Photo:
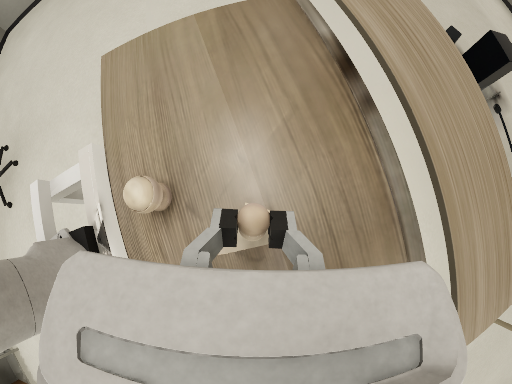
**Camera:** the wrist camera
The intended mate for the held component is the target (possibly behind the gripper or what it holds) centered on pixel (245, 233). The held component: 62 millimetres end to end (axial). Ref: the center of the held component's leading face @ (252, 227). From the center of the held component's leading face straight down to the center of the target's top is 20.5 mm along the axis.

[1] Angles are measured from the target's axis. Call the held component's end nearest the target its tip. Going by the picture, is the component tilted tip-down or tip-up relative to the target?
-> tip-down

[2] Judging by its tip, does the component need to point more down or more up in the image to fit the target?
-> up

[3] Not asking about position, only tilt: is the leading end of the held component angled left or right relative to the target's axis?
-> left

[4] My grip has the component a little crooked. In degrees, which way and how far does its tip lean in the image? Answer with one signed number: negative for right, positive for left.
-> 9°

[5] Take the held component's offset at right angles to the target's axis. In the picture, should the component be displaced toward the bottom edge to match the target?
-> Yes

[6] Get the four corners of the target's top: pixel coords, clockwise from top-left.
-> (210, 225), (273, 211), (280, 241), (217, 255)

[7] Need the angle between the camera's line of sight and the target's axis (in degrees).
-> 9°

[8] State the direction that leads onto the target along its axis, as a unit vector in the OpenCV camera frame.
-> [0.06, 0.08, 0.99]

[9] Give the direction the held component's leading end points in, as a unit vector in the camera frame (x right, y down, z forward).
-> [-0.09, 0.22, 0.97]

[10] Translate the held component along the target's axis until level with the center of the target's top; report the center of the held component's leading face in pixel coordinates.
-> (254, 225)
